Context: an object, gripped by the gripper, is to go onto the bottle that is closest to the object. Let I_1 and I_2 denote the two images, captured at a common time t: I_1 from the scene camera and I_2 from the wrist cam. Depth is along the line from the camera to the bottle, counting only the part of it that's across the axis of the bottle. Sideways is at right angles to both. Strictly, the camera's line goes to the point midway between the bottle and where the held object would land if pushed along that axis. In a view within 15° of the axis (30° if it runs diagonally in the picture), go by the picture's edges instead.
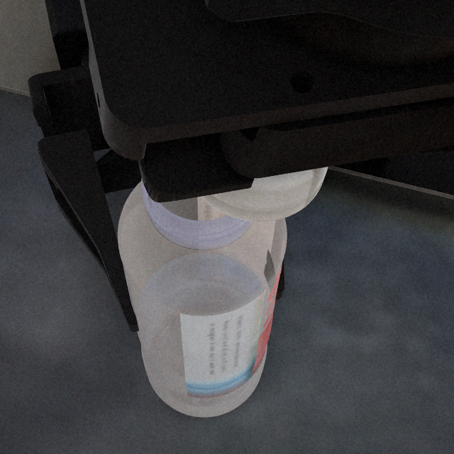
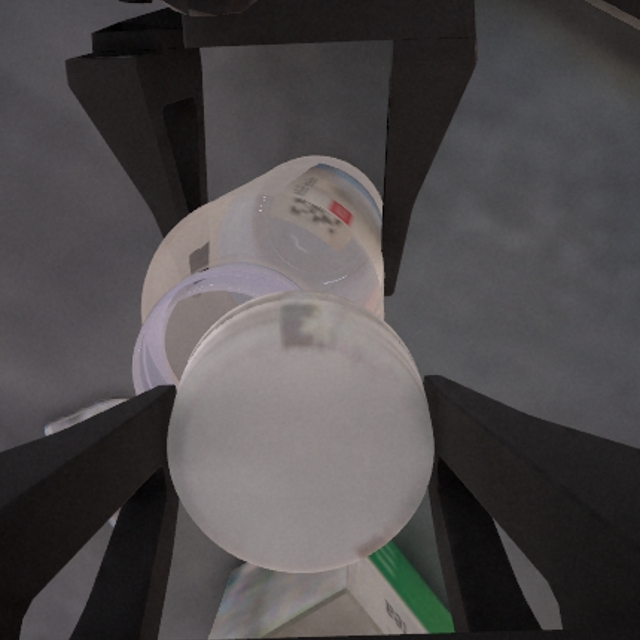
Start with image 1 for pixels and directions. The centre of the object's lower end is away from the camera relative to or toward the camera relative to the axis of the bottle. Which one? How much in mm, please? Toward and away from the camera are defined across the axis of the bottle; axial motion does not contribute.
Away, 1.2 mm
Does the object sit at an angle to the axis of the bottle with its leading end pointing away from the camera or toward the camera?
Toward
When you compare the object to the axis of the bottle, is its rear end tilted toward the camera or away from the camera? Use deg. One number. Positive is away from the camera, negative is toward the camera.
2
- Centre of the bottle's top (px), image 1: (202, 171)
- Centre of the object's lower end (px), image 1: (253, 160)
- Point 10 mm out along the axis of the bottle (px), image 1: (201, 154)
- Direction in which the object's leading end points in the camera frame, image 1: [-0.12, 0.46, 0.88]
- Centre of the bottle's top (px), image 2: (223, 376)
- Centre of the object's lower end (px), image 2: (301, 405)
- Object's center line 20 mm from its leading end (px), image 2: (300, 457)
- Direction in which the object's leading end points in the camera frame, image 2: [0.01, -0.20, 0.98]
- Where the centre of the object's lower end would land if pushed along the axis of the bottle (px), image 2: (305, 393)
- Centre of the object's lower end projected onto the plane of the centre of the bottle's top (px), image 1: (252, 170)
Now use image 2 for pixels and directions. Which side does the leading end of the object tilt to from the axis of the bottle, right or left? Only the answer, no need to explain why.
Left
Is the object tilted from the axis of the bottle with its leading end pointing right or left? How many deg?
Left, 5°
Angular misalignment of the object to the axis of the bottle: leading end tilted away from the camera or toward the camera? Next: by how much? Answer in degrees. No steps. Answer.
Away, 3°
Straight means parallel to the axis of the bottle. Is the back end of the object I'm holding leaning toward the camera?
Yes.
